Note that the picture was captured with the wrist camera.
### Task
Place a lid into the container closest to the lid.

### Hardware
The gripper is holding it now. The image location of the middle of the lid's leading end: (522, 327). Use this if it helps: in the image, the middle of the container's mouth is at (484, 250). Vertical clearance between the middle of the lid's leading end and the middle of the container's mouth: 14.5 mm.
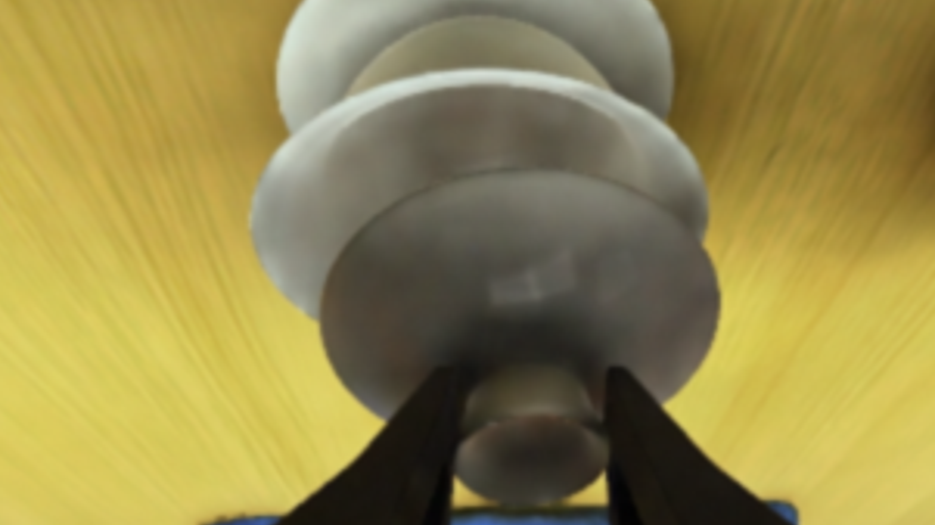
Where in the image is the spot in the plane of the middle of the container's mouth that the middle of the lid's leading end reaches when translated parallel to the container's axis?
(517, 265)

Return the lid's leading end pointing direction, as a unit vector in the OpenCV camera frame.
[-0.06, -0.59, 0.80]

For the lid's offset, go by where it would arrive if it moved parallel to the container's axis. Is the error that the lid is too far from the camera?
Yes

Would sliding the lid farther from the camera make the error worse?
Yes

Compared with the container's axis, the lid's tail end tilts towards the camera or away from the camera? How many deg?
Towards, 11.5°

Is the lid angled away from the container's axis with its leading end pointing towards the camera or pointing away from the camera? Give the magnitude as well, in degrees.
Away, 11.5°

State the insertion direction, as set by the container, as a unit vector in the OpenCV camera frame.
[-0.08, -0.74, 0.67]

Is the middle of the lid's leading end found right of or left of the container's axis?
Right

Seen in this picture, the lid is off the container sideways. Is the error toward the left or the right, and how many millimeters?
Toward the right, 6 mm
